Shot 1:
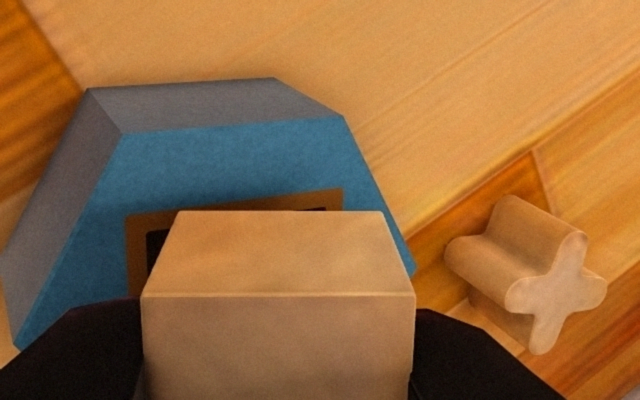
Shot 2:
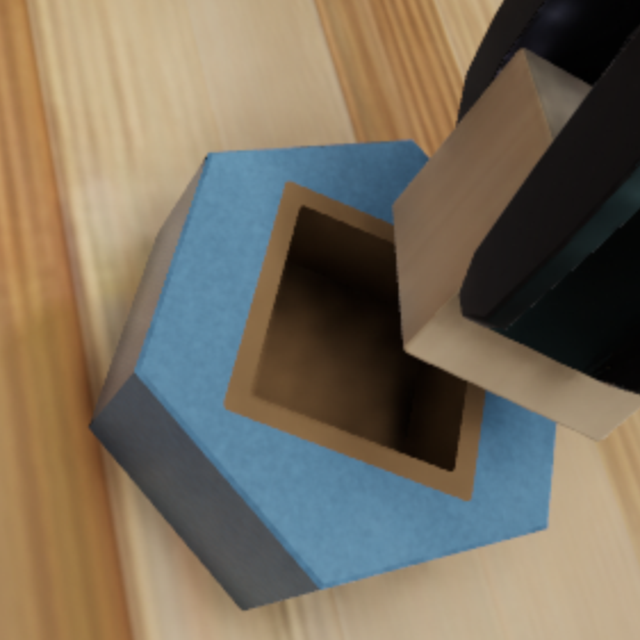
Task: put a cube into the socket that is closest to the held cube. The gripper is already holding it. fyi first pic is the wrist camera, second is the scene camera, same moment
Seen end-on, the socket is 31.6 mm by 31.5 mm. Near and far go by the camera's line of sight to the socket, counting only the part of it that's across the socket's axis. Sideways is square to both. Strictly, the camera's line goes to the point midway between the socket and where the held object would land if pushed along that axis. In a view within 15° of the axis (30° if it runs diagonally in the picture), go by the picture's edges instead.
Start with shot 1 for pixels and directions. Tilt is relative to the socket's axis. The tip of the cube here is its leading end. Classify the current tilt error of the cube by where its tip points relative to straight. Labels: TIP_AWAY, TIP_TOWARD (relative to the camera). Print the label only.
TIP_AWAY
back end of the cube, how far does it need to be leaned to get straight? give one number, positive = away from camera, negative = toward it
+18°
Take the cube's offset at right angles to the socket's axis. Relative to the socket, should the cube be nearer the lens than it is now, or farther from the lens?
Farther
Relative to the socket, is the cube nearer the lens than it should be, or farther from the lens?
Nearer
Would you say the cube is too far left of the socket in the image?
No
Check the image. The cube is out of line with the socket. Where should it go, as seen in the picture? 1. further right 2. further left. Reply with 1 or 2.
2
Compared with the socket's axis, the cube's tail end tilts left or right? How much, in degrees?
Left, 17°
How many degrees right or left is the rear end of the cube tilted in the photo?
17° left.
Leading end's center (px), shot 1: [280, 303]
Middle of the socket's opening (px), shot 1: [240, 302]
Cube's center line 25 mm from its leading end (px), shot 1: [279, 393]
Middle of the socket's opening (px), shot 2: [374, 333]
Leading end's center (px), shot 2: [487, 317]
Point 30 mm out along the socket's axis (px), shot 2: [482, 253]
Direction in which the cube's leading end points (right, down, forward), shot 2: [-0.48, 0.70, 0.53]
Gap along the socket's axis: 16.8 mm
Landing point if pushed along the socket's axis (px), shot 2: [427, 355]
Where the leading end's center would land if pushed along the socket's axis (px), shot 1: [241, 256]
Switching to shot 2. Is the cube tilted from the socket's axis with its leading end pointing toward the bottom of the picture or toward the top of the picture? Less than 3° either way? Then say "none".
Down
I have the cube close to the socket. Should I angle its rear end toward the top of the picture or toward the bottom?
Bottom
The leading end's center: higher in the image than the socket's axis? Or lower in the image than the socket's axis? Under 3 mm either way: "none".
Lower
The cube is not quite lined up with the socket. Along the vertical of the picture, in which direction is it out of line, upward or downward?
Downward
